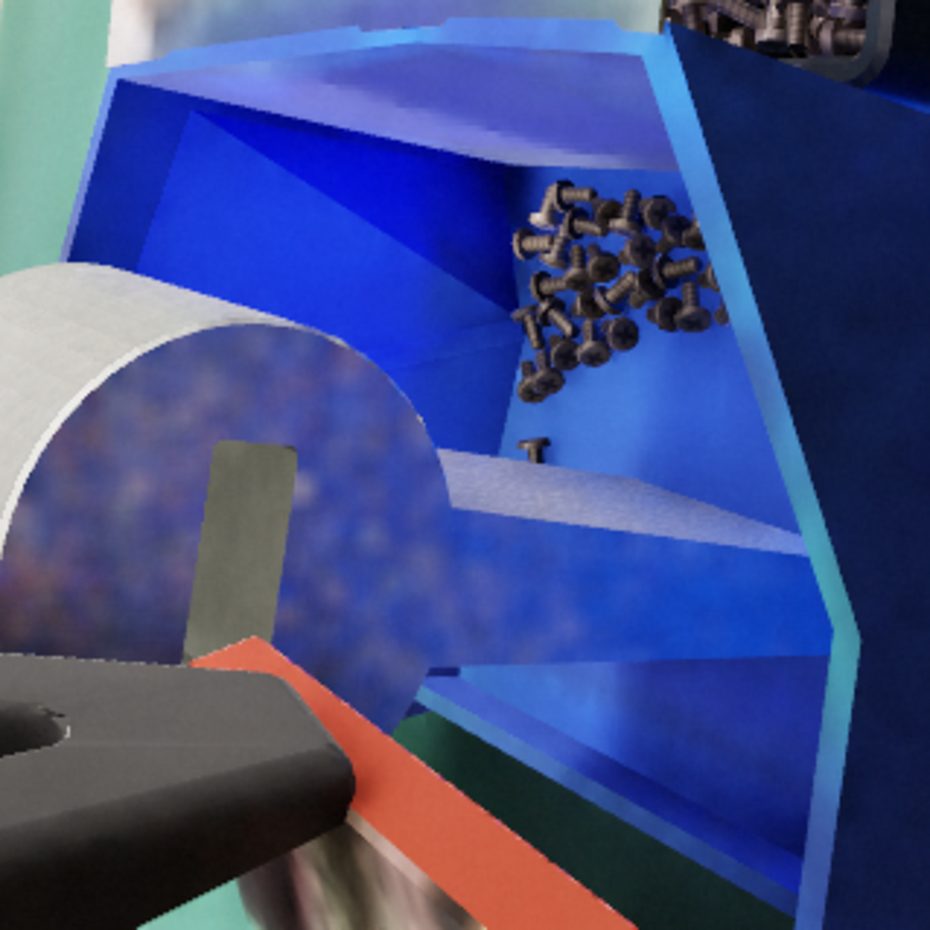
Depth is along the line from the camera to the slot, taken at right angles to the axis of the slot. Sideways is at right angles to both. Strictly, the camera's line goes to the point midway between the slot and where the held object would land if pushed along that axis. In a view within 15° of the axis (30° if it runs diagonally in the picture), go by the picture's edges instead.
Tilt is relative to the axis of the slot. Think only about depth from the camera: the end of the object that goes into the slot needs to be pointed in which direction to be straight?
Toward the camera

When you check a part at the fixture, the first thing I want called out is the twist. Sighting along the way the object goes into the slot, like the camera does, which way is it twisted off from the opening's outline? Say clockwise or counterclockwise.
counterclockwise

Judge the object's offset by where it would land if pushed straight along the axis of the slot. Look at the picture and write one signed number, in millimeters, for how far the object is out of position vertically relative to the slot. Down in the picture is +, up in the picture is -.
+10.4 mm

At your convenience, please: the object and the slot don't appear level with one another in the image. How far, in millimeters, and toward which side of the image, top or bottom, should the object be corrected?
Toward the top, 10.4 mm

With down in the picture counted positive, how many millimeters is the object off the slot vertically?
10.4 mm
